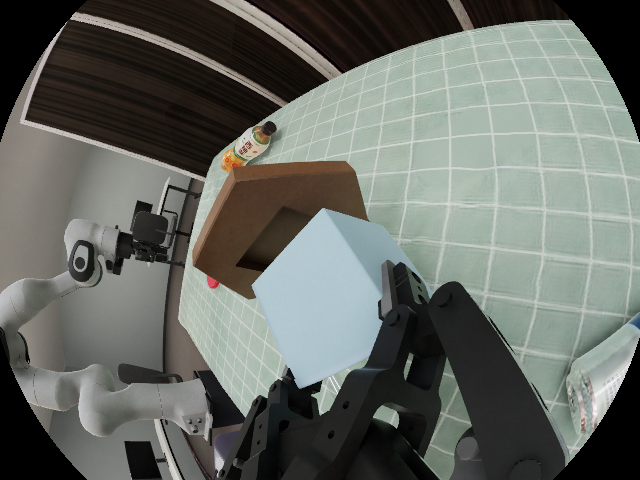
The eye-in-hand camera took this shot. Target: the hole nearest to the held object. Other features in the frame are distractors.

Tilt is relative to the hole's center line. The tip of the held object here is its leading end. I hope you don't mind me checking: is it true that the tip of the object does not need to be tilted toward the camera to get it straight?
Yes
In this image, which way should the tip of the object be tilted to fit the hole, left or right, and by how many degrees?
Right, 4 degrees
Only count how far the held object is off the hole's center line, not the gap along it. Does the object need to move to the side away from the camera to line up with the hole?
Yes
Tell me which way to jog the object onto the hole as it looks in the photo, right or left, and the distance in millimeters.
Left, 17.5 millimeters
